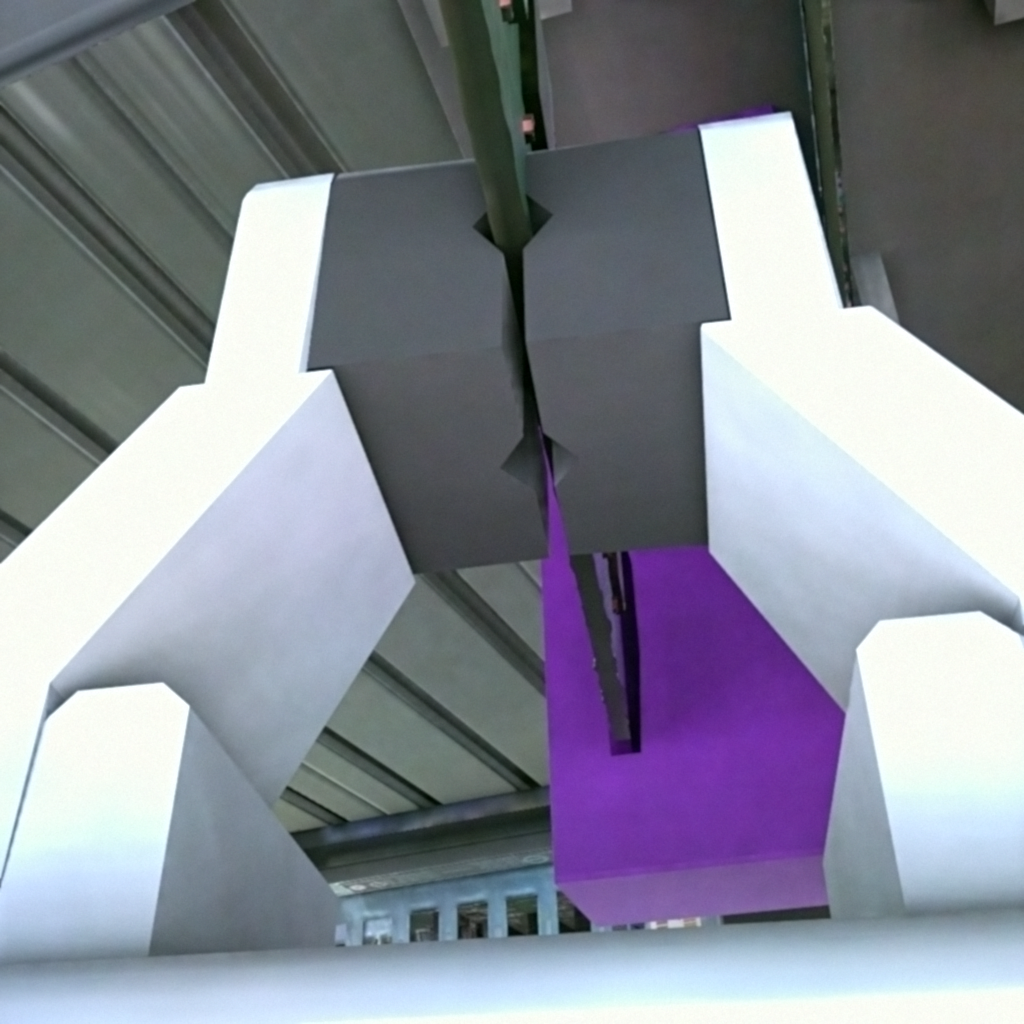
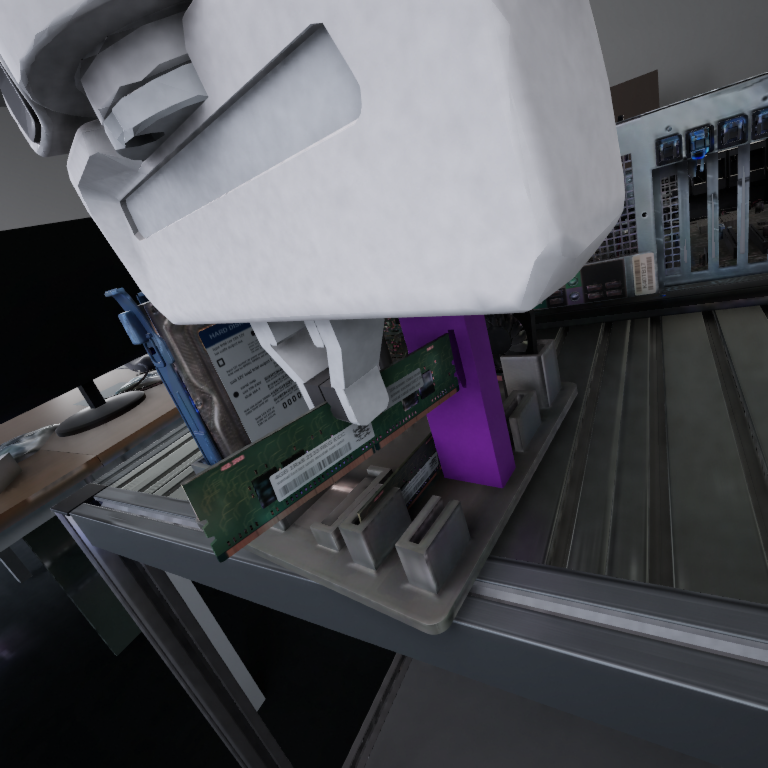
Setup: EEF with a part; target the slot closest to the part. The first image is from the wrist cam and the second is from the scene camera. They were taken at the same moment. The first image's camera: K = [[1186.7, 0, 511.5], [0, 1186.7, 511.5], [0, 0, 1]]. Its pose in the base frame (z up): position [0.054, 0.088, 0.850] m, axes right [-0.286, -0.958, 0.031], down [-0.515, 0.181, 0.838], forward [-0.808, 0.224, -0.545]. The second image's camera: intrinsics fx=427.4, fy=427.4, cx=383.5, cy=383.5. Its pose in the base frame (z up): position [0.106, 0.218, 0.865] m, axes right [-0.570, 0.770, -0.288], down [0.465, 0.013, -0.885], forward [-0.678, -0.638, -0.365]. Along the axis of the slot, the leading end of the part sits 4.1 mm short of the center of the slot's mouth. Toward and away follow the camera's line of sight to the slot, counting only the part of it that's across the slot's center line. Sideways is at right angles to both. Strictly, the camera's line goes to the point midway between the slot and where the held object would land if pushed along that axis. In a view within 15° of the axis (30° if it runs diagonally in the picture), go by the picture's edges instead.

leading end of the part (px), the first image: (611, 608)
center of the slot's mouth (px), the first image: (617, 621)
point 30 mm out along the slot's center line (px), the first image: (550, 481)
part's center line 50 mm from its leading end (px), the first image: (560, 333)
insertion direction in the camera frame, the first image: [0.29, 0.52, 0.81]
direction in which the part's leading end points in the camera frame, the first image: [0.15, 0.49, 0.86]
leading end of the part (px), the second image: (453, 362)
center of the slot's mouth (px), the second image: (457, 359)
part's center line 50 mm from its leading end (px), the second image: (384, 406)
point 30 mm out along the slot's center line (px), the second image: (427, 387)
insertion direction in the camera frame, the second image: [0.57, -0.47, 0.68]
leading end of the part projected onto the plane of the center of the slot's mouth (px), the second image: (456, 358)
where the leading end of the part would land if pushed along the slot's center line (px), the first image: (619, 623)

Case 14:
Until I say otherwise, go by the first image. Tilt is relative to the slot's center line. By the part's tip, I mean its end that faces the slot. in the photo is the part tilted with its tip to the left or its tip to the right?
left

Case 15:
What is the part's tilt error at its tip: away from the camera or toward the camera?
The tip is off by 6° away from the camera.

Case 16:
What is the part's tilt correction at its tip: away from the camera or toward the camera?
The tip needs 6° toward the camera.

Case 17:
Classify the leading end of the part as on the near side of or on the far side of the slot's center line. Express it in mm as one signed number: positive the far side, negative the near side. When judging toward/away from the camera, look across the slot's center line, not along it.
-0.4
